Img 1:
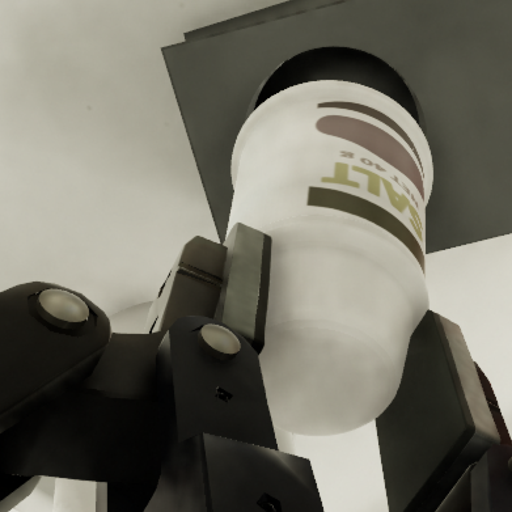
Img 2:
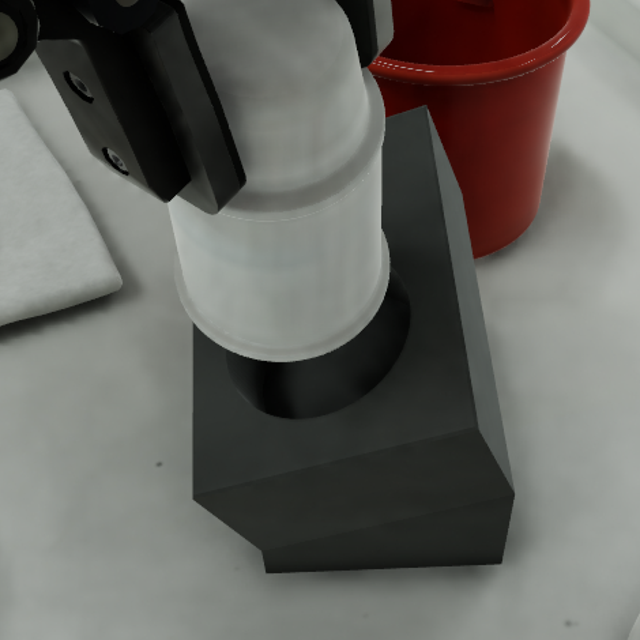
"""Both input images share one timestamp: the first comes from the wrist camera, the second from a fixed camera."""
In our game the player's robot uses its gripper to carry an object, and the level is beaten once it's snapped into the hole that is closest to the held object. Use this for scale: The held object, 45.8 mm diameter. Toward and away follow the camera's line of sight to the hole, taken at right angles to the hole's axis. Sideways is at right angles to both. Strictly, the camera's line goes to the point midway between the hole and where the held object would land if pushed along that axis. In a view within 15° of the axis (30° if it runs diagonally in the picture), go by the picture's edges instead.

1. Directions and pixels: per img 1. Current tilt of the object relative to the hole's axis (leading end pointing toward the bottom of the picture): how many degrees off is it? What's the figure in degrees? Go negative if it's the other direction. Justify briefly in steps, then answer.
Leading end at (332, 173)
50 mm back along its center line: (320, 313)
If it were straight, that would be at (329, 219)
The difference has a component of 100.0 px toward the bottom of the picture
At about 5.43 px/mm, that's 100.0 / 5.43 = 18.4 mm
Its rear end leans asin(18.4 / 50) = 22° that way, so its leading end points toward the top of the picture
So: -22
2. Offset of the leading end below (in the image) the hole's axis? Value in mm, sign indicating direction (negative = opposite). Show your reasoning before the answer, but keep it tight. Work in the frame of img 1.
Leading end at (332, 173), hole at (335, 142)
Gap along the axis ≈ 27.0 mm
Pushed straight in, it lands at (333, 156)
Its miss has a component of 14.1 px toward the bottom of the picture
Scale that way ≈ 3.88 px/mm
Offset = 14.1 / 3.88 = 3.6 mm
So: 3.6
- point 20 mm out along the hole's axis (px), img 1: (334, 153)
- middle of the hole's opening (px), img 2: (316, 329)
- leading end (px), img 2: (283, 266)
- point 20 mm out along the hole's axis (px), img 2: (281, 283)
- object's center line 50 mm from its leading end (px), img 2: (267, 111)
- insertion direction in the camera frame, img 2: [0.31, 0.44, 0.84]
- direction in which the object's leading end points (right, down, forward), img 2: [-0.06, 0.38, 0.92]
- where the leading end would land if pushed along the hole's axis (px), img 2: (329, 330)
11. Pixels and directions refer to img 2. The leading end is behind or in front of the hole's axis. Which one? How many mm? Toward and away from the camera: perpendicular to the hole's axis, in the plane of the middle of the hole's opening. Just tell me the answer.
in front, 2.7 mm
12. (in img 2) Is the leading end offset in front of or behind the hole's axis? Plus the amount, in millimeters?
in front, 2.7 mm
